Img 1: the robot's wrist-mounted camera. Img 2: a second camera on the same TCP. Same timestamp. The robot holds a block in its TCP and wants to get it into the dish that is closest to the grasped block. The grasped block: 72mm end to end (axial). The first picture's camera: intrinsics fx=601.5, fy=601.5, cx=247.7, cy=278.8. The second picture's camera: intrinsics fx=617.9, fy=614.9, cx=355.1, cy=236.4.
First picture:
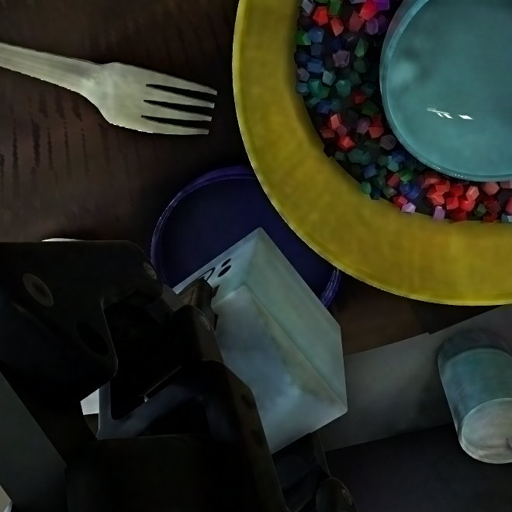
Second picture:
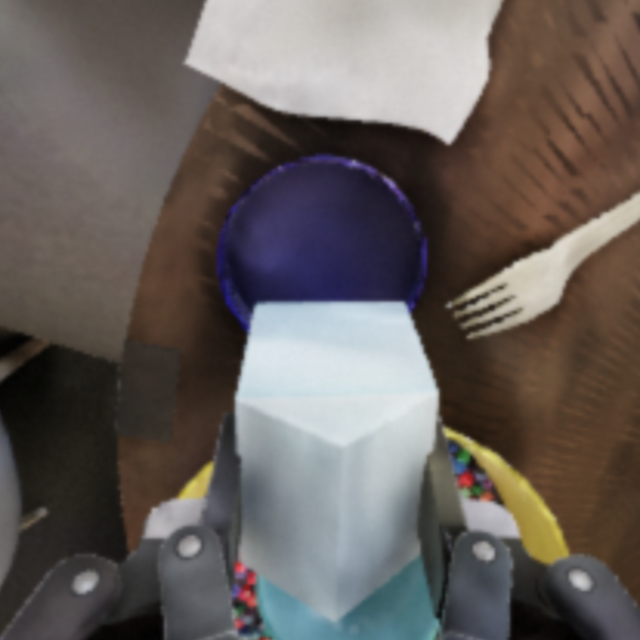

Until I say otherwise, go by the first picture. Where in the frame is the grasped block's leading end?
[246, 313]

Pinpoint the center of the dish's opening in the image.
[244, 265]

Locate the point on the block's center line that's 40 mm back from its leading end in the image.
[232, 366]

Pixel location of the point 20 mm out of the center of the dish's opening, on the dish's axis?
[239, 285]

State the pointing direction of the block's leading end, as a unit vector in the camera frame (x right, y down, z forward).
[0.10, -0.35, 0.93]

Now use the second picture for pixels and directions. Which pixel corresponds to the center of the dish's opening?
[321, 264]

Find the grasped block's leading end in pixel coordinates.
[328, 370]

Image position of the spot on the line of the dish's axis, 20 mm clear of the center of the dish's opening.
[318, 277]

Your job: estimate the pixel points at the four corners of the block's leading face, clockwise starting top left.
[254, 301], [405, 300], [395, 432], [256, 436]

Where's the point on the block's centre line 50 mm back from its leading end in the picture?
[339, 473]

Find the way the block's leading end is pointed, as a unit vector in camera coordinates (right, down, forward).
[-0.10, -0.33, 0.94]

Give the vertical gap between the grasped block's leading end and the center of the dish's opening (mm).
69 mm

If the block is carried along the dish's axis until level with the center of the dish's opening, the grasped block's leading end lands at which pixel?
[337, 301]

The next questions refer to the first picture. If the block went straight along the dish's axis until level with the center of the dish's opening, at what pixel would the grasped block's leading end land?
[262, 235]

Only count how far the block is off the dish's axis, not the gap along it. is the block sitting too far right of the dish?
yes

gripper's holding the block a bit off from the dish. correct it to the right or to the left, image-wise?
to the left

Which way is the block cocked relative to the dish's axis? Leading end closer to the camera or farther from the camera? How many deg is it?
farther, 8°

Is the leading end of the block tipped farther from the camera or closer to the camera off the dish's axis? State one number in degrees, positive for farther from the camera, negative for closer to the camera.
8

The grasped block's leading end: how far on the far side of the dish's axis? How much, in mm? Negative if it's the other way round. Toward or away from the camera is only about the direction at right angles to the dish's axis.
-17

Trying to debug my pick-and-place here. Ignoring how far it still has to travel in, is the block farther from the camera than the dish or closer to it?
Closer

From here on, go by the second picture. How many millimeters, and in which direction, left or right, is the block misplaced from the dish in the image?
9 mm, right
